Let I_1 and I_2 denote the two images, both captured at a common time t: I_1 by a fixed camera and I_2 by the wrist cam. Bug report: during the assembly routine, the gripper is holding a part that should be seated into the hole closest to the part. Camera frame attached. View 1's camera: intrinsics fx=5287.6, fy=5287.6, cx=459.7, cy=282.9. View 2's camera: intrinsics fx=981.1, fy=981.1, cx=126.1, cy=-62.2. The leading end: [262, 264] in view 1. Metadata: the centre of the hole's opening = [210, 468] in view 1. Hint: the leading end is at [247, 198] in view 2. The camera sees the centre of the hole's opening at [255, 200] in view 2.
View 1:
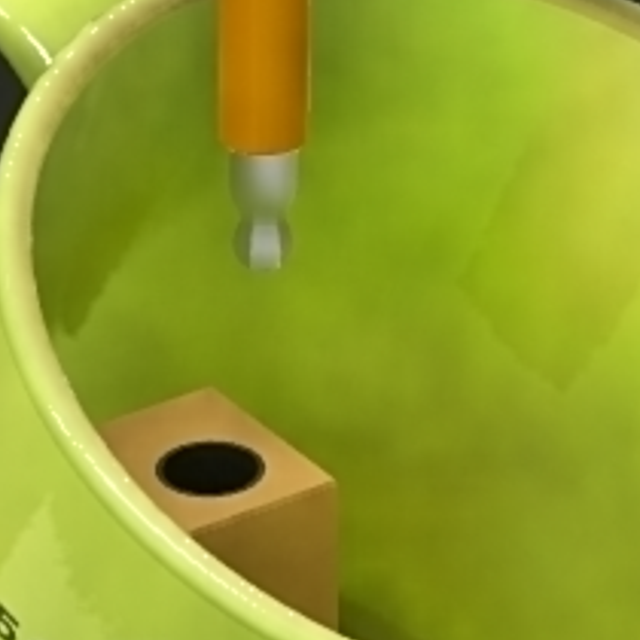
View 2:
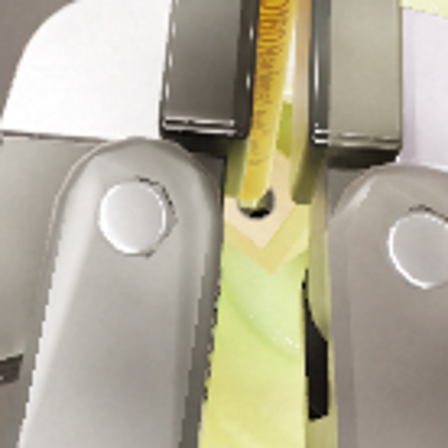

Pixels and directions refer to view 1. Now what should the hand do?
Swing the part's back end 6° to the near side, pivoting on its leading end. Move the part 5 mm left and 2 mm to the far side. Then slide it straight in.
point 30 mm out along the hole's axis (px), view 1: [204, 162]
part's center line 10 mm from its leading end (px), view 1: [263, 154]
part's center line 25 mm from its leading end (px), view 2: [251, 160]
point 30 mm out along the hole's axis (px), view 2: [244, 161]
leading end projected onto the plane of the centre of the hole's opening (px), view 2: [255, 222]
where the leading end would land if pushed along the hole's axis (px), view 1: [265, 478]
